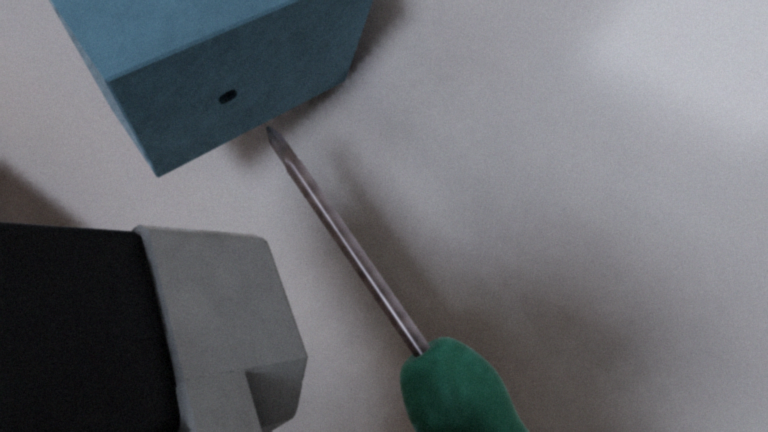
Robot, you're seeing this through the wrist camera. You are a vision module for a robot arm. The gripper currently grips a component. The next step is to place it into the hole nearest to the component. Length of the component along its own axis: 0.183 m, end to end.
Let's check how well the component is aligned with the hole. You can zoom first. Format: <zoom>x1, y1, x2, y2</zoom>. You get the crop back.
<zoom>200, 70, 370, 240</zoom>
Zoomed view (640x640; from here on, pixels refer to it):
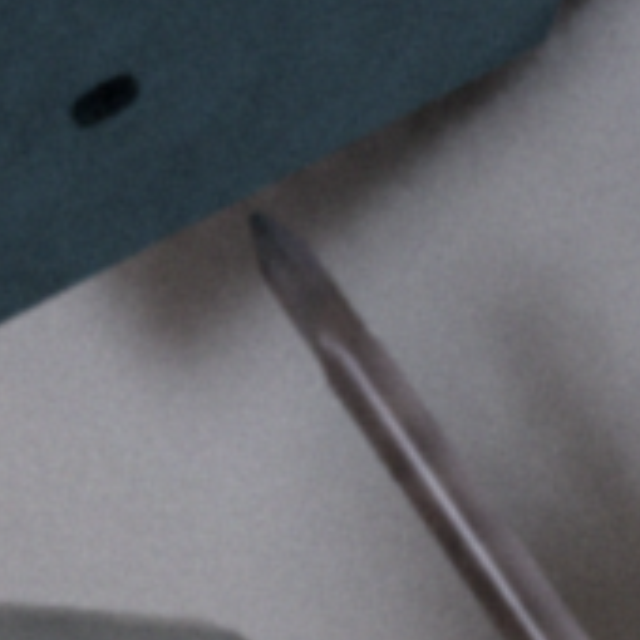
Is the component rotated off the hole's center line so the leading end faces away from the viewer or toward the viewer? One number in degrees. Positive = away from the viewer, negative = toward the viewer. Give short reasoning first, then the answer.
Leading end at (252, 215)
30 mm back along its center line: (480, 541)
If it were straight, that would be at (480, 543)
The difference has a component of 1.4 px toward the viewer
At about 1.93 px/mm, that's 1.4 / 1.93 = 0.7 mm
Its rear end leans asin(0.7 / 30) = 1° that way, so its leading end points away from the viewer
=> 1
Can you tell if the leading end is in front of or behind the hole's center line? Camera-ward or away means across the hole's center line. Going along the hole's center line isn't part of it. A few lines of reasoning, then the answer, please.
Leading end at (252, 215), hole at (105, 101)
Gap along the axis ≈ 12.3 mm
Pushed straight in, it lands at (161, 84)
Its miss has a component of 15.7 px away from the viewer
Scale that way ≈ 6.04 px/mm
Offset = 15.7 / 6.04 = 2.6 mm
=> behind
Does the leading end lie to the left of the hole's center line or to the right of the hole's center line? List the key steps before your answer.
Leading end at (252, 215), hole at (105, 101)
Gap along the axis ≈ 12.3 mm
Pushed straight in, it lands at (161, 84)
Its miss has a component of 56.5 px to the right
Scale that way ≈ 13.56 px/mm
Offset = 56.5 / 13.56 = 4.2 mm
=> right
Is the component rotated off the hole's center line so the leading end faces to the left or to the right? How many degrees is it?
0 degrees
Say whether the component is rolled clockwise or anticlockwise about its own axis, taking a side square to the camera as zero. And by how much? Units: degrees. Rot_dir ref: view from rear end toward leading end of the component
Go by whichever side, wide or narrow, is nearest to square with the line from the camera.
Hard to tell from this view: probably between 26 degrees clockwise and 3 degrees anticlockwise. I'd look again from closer, or from another side.
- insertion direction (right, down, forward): [-0.57, -0.82, 0.07]
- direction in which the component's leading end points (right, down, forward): [-0.58, -0.81, 0.10]
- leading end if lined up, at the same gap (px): (197, 235)
